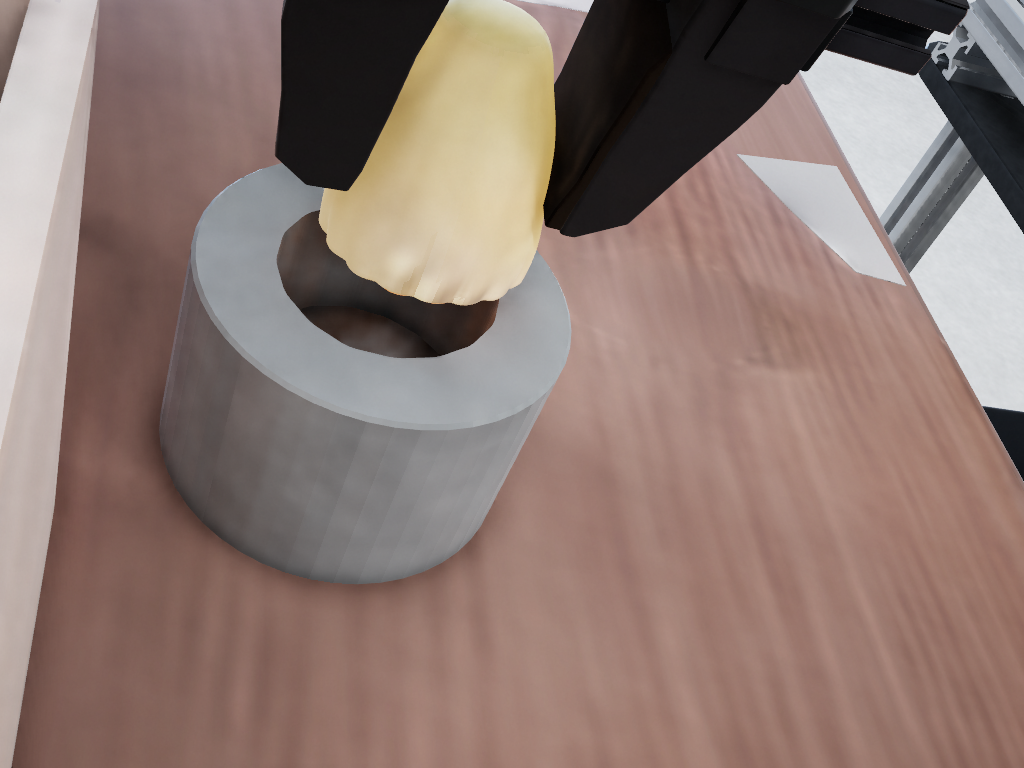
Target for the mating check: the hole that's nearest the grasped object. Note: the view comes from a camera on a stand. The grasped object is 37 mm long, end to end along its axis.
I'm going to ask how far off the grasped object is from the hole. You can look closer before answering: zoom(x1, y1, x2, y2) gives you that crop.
zoom(100, 0, 730, 630)
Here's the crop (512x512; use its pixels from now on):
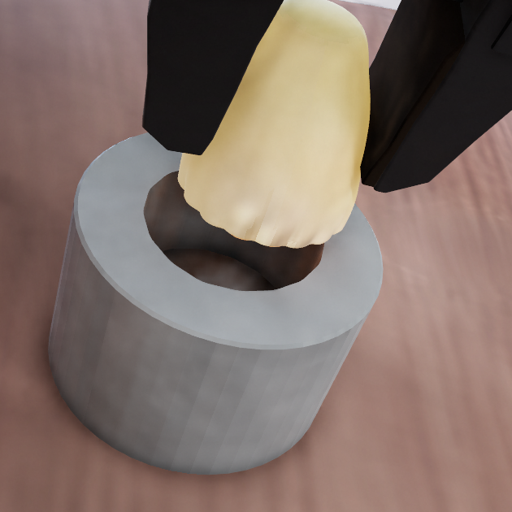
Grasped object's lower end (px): (262, 199)
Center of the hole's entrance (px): (236, 226)
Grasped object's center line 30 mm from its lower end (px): (313, 49)
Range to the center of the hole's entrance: 17.0 cm
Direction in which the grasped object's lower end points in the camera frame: [-0.32, 0.73, 0.60]
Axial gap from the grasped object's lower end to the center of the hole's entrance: 0.0041 m
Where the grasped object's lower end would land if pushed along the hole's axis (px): (256, 215)
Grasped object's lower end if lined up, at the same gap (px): (242, 209)

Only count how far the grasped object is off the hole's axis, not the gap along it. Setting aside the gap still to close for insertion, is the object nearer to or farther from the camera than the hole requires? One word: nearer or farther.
farther

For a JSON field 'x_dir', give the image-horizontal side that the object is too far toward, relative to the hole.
right

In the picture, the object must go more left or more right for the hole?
More left

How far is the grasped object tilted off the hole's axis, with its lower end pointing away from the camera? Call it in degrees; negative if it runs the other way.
-6

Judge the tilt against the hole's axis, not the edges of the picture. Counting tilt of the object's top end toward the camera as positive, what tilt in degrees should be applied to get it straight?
6°
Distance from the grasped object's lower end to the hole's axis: 0.0055 m
